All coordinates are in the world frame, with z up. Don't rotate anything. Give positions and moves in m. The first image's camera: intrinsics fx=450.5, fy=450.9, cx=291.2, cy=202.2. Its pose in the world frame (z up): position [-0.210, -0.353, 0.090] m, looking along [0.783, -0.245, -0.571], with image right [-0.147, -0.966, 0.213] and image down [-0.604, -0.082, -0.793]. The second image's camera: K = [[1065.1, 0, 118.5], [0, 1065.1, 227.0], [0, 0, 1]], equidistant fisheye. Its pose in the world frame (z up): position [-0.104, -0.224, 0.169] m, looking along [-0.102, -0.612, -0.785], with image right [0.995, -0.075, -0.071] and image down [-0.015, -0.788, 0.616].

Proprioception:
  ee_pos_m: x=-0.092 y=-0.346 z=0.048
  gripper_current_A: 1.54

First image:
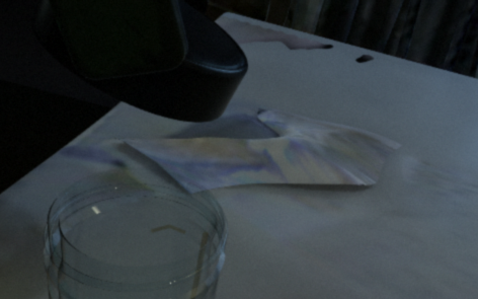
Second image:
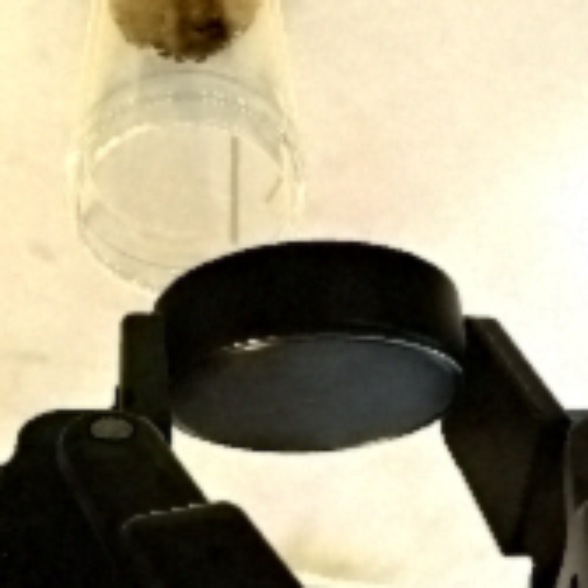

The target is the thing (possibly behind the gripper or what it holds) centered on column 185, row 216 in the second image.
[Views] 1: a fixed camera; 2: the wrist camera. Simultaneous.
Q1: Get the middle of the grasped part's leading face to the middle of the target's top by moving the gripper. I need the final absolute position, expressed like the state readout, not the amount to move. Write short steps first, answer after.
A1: Now at x=-0.092 y=-0.346 z=0.048
Move by x=-0.021 y=-0.004 z=-0.032
x: -0.092 - 0.021 = -0.113
y: -0.346 - 0.004 = -0.350
z: 0.048 - 0.032 = 0.016
Final answer: x=-0.113 y=-0.350 z=0.016
